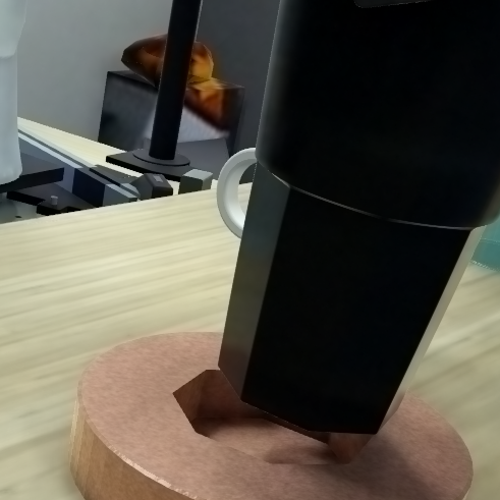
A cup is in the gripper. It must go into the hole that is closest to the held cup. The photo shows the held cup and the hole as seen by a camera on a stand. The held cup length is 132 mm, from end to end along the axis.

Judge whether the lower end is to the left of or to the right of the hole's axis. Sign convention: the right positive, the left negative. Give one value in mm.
8
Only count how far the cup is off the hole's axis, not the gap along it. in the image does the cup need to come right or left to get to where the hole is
left
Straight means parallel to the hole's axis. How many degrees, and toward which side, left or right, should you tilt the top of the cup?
3 degrees, left
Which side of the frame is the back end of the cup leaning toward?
Right
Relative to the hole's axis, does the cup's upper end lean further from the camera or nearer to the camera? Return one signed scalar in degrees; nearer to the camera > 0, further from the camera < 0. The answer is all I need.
0
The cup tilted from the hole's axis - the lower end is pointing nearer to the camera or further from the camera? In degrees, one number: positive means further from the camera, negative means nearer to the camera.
0
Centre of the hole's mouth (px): [272, 413]
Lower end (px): [306, 388]
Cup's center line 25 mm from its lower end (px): [331, 311]
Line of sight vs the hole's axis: 64°
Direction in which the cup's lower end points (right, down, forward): [-0.18, 0.86, 0.47]
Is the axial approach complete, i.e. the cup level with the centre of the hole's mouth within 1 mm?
No
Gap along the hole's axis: 10 mm
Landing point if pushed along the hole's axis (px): [298, 418]
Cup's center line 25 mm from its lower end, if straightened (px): [327, 310]
